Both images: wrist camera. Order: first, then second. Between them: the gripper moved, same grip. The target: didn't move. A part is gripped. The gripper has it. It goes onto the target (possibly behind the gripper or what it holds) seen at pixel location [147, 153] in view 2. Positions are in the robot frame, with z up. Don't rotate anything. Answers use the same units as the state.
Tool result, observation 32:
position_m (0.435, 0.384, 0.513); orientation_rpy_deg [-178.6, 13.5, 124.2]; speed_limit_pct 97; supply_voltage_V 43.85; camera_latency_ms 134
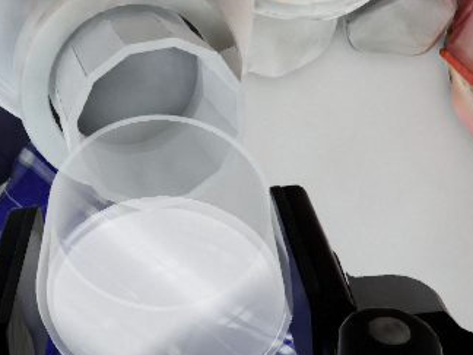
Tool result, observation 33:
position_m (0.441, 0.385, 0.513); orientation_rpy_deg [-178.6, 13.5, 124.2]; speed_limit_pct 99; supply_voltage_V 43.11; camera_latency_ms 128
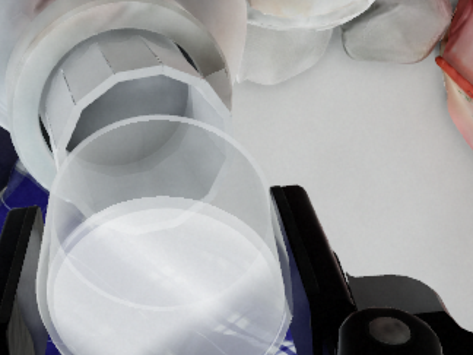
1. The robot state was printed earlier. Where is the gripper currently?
(0.441, 0.385, 0.513)

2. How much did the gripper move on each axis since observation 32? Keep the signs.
(0.006, 0.001, 0.000)
